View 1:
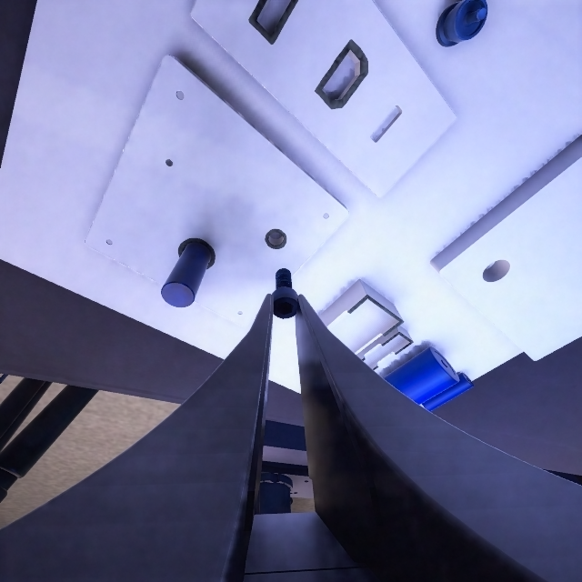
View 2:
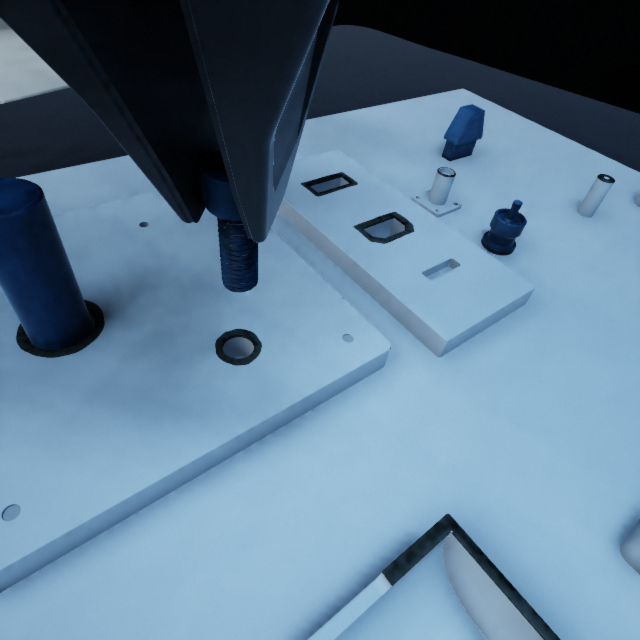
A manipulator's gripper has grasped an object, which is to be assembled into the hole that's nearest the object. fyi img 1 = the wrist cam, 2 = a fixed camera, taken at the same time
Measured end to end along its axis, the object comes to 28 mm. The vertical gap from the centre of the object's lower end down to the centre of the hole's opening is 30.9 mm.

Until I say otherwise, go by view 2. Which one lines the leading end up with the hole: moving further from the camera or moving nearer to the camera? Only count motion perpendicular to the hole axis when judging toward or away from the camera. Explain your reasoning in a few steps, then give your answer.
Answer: View 2: leading end at x=240, y=280, hole at x=238, y=346
View 1: leading end at x=283, y=274, hole at x=276, y=239
Let g be the gap along the axis, d the offset away from view 2's camera, and s the offset to the right in view 2
s ≈ 0.9 mm
In view 2 it looks 14.9 mm out along the axis: 0.64 g + 0.77 d = 14.9
In view 1 it looks 17.9 mm out along the axis: 0.41 g - 0.84 d - 0.35 s = 17.9
Solving: g = 31.1 mm, d = -6.5 mm
Answer: further

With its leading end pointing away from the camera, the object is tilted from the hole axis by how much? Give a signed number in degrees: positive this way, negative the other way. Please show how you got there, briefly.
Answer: If it were straight, the object would be seen about 48° from end-on
It's seen about 48° from end-on
Its rear end leans 48 - 48 = 0°
Answer: 0

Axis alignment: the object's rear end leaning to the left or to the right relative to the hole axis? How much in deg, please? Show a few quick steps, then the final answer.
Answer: Leading end at x=240, y=280
10 mm back along its center line: x=238, y=244
If it were straight, that would be at x=239, y=244
The difference has a component of 0.4 px to the left
At about 4.85 px/mm, that's 0.4 / 4.85 = 0.1 mm
Its rear end leans asin(0.1 / 10) = 1° that way, so its leading end points to the right
Answer: 1° left
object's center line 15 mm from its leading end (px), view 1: x=284, y=291
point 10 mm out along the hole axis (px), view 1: x=276, y=246
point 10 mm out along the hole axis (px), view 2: x=237, y=322
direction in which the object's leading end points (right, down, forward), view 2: [-0.10, 0.68, 0.73]
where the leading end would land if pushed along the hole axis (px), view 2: x=242, y=364
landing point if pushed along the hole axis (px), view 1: x=281, y=247
